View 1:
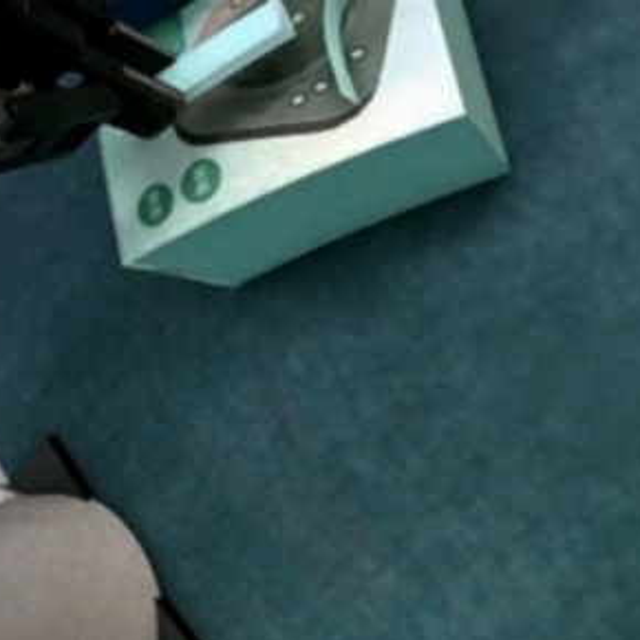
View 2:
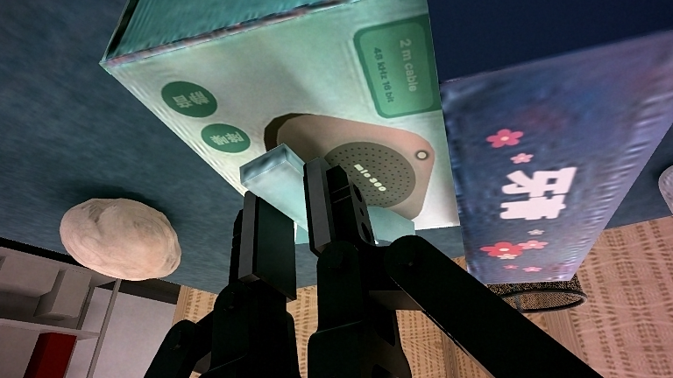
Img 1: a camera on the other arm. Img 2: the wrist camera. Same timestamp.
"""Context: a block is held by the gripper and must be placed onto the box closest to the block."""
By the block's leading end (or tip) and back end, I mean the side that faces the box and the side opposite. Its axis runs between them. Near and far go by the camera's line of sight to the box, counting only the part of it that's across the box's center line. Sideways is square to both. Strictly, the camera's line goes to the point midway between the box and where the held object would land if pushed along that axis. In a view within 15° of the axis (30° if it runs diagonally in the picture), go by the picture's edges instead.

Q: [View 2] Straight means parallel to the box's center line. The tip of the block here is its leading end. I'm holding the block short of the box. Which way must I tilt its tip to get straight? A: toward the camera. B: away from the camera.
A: A

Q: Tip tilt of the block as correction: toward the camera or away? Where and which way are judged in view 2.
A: As correction, the tip should be tilted 5° toward the camera.

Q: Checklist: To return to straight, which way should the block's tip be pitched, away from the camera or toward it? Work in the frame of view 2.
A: The tip should be pitched 5° toward the camera.

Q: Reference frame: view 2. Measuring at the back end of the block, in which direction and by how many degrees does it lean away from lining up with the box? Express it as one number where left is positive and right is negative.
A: -12°

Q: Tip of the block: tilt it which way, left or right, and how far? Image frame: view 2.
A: 12° to the right

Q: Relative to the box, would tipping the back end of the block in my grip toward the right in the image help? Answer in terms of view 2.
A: No

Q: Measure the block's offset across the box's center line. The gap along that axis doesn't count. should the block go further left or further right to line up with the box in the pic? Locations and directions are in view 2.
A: further right

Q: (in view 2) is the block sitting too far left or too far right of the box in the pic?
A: too far left

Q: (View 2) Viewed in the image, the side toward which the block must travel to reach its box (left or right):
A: Right

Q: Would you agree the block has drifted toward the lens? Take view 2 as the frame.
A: Yes

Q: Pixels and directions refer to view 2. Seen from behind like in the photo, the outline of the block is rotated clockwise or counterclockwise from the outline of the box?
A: counterclockwise

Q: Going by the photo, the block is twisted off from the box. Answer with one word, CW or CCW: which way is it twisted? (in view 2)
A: CCW
